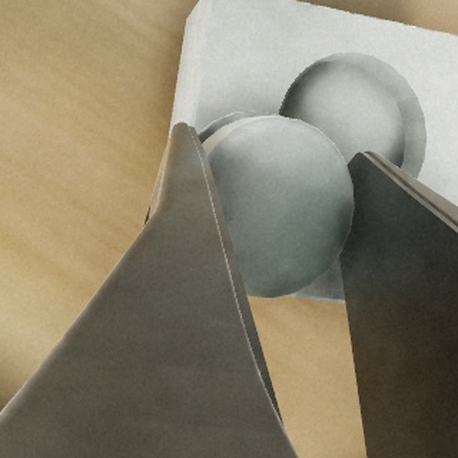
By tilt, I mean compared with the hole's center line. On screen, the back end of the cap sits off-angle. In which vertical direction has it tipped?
Down
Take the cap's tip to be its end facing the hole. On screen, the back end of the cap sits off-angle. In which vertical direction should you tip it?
Up
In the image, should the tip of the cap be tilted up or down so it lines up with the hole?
down
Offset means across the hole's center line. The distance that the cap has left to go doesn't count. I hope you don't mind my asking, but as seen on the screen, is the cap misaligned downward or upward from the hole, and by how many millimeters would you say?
Downward, 8.9 mm
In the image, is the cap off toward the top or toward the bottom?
Bottom
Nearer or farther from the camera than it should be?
nearer
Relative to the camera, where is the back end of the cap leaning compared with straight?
Away from the camera
